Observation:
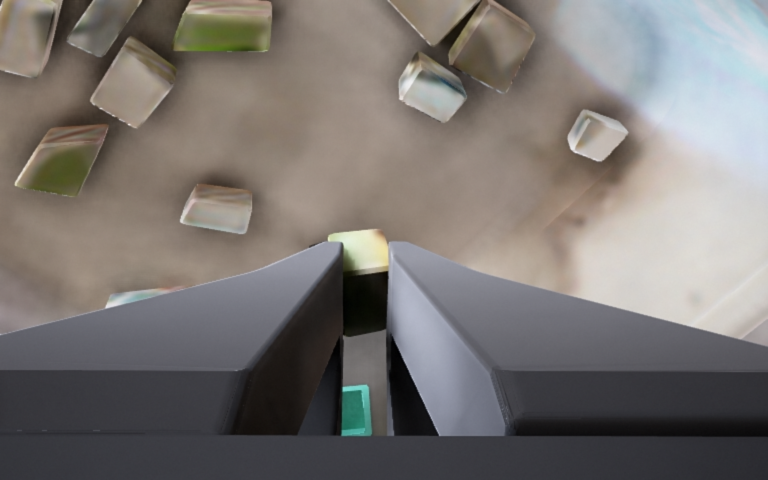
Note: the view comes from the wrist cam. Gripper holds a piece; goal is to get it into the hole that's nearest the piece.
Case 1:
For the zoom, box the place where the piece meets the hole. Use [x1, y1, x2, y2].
[210, 140, 550, 480]
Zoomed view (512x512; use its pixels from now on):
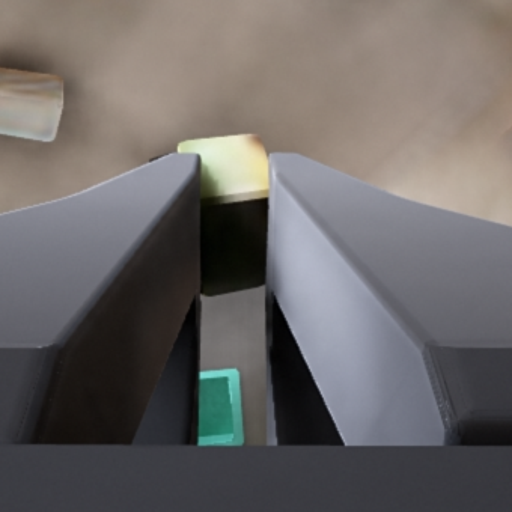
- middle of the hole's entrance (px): [189, 412]
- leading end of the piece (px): [225, 262]
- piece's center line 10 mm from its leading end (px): [226, 186]
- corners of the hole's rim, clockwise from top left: [147, 383], [229, 374], [234, 442], [147, 451]
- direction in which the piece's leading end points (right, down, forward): [-0.02, 0.71, 0.70]
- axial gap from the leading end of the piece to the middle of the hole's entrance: 12.5 mm
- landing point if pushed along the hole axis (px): [238, 363]
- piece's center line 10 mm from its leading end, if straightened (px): [214, 173]
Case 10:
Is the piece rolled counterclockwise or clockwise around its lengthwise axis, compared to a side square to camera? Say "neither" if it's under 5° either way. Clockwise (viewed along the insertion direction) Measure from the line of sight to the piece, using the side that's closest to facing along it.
counterclockwise
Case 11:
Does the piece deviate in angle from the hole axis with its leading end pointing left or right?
left
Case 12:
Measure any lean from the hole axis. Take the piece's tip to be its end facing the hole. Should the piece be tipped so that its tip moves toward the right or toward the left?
Its tip should move toward the right.
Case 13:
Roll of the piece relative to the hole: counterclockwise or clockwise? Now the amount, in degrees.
counterclockwise, 9°
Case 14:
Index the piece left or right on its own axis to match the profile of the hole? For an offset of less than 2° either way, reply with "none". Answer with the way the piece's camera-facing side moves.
left
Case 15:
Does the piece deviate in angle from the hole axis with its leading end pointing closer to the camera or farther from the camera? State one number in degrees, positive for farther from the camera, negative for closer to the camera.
11
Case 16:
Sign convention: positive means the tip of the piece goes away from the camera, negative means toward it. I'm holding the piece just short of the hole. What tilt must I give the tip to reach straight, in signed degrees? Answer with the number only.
-11
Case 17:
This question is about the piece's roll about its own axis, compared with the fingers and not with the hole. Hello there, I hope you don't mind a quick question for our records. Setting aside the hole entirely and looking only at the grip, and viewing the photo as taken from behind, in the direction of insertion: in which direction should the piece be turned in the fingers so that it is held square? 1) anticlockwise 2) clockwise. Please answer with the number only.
2
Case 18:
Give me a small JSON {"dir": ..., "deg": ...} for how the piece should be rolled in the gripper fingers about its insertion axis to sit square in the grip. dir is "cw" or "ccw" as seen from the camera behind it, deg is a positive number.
{"dir": "cw", "deg": 12}
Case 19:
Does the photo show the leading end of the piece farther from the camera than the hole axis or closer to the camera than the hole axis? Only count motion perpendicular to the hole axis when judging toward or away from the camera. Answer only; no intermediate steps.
farther
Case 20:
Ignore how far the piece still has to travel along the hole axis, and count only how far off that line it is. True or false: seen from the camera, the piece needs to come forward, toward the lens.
True
